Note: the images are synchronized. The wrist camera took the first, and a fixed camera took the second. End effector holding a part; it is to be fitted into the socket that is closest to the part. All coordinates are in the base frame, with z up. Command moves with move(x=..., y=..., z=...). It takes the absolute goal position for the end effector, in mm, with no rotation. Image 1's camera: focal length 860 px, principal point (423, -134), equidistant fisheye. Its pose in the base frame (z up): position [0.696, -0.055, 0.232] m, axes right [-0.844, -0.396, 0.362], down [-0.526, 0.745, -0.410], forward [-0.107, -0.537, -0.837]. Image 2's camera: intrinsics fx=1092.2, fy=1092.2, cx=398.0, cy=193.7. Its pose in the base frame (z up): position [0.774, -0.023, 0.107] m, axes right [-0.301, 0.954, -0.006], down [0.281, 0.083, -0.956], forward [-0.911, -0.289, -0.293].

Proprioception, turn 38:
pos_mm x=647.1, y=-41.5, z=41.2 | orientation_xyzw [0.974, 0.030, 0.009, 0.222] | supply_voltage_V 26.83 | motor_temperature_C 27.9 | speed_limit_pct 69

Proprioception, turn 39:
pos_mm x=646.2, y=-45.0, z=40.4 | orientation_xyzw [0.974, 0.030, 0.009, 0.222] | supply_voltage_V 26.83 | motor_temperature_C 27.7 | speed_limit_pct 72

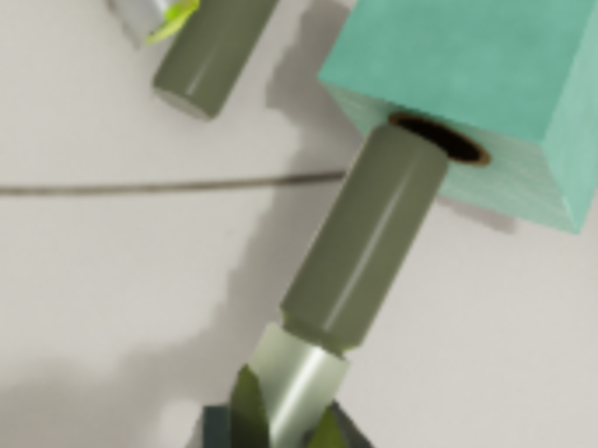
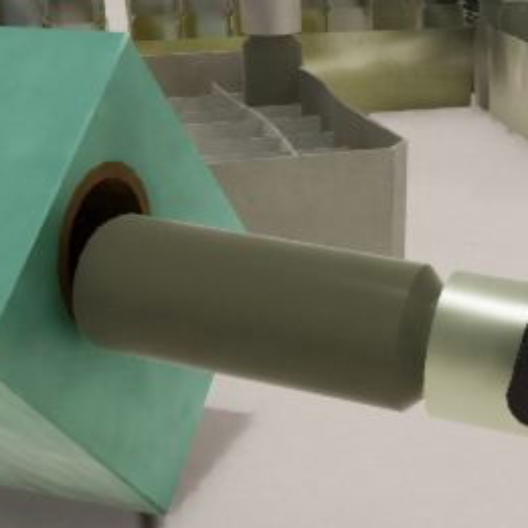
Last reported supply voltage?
26.83 V
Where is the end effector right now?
x=646.2, y=-45.0, z=40.4
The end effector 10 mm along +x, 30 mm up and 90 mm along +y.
move(x=656.2, y=45.0, z=70.4)
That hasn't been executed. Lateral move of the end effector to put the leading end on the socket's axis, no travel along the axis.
move(x=641.9, y=-45.0, z=43.7)
